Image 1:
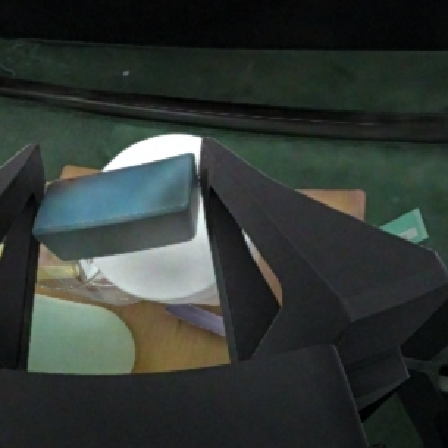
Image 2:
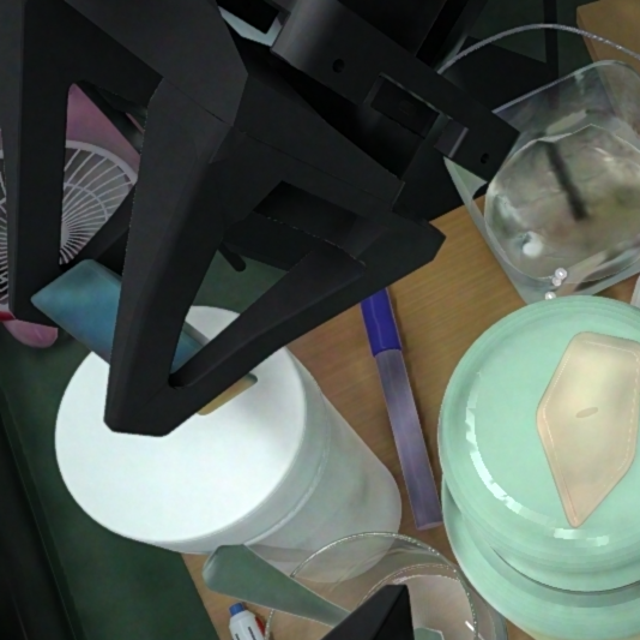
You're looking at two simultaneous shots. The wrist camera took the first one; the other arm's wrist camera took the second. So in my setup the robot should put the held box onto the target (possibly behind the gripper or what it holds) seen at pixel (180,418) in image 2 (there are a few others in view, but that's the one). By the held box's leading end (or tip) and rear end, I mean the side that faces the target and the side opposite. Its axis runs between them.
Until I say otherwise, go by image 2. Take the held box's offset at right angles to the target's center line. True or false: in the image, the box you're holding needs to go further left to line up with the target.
True
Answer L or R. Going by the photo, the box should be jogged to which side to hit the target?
L
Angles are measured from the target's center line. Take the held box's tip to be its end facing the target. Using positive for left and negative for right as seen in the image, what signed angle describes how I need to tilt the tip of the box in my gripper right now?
9°
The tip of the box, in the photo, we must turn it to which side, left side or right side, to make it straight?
left
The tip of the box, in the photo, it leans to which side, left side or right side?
right
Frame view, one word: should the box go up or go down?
down
